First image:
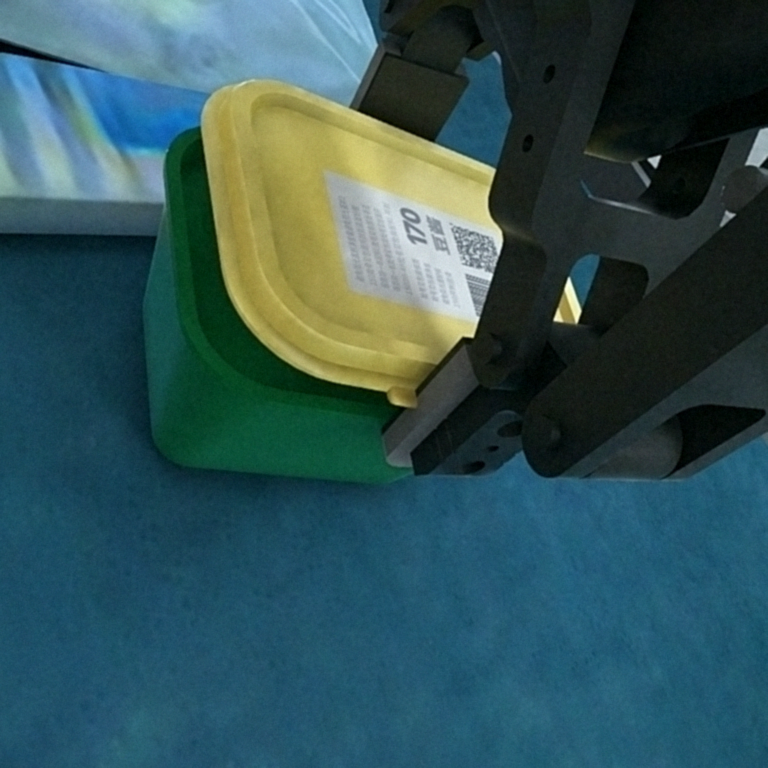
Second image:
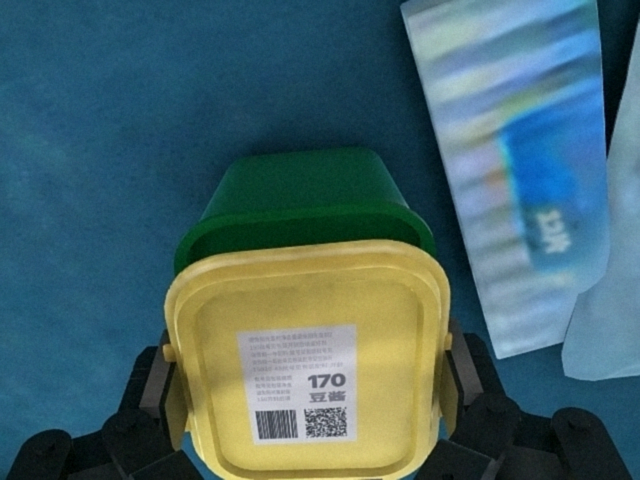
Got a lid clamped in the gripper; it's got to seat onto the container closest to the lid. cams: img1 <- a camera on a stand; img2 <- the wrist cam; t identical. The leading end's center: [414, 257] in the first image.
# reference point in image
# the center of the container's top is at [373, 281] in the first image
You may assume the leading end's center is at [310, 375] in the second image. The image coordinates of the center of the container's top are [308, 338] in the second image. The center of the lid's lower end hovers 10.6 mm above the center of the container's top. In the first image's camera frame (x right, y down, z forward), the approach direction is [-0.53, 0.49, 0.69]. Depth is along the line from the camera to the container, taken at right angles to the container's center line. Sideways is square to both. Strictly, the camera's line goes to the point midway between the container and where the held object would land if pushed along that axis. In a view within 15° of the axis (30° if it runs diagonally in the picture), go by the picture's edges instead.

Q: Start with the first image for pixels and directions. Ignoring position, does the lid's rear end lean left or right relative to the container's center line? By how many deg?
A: 0°

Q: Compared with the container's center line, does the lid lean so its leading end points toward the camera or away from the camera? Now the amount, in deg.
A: 1° toward

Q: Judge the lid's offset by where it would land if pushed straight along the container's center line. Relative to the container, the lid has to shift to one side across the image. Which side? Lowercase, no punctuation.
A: left

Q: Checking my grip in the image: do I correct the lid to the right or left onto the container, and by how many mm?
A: Left, 3.3 mm

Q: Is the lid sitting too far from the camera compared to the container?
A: Yes
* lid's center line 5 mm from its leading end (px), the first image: [427, 242]
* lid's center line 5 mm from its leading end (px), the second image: [310, 388]
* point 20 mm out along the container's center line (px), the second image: [309, 389]
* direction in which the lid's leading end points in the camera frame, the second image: [-0.03, -0.59, 0.80]
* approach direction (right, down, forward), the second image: [-0.02, -0.58, 0.81]
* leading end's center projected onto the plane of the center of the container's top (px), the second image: [309, 349]
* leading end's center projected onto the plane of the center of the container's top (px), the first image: [389, 285]

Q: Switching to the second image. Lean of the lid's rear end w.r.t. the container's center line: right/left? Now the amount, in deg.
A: 0°
